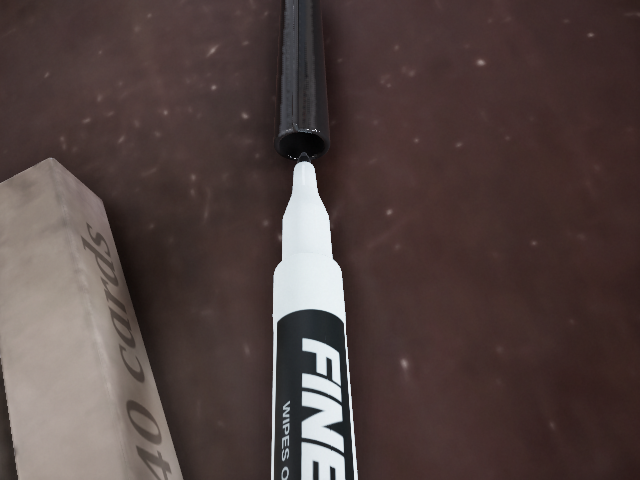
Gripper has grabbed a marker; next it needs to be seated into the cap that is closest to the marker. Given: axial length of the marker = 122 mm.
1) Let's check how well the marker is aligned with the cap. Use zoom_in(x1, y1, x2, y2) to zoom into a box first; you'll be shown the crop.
zoom_in(210, 100, 380, 270)
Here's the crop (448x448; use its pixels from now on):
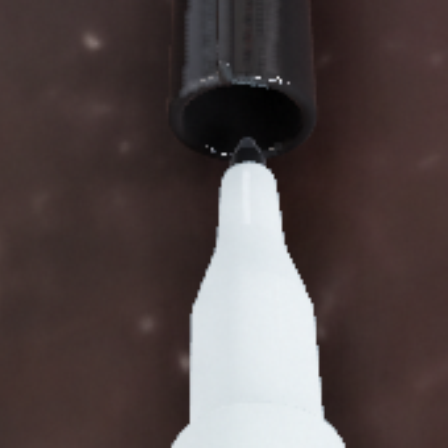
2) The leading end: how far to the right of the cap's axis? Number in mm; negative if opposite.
0.4
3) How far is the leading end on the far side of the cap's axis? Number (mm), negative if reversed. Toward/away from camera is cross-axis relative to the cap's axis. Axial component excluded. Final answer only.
2.2
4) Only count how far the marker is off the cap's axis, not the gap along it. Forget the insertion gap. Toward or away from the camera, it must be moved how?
Toward the camera
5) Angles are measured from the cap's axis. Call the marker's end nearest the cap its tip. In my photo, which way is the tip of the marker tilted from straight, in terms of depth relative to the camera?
Away from the camera
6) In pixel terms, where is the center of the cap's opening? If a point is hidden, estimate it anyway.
(242, 122)
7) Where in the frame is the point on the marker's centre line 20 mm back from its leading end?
(253, 315)
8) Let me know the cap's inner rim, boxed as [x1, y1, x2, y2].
[182, 86, 301, 156]
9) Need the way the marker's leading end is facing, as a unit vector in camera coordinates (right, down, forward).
[-0.04, -0.70, 0.72]
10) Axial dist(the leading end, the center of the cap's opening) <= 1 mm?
Yes
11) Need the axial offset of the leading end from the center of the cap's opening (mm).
0.1
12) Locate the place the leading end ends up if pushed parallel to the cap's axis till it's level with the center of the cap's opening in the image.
(247, 139)
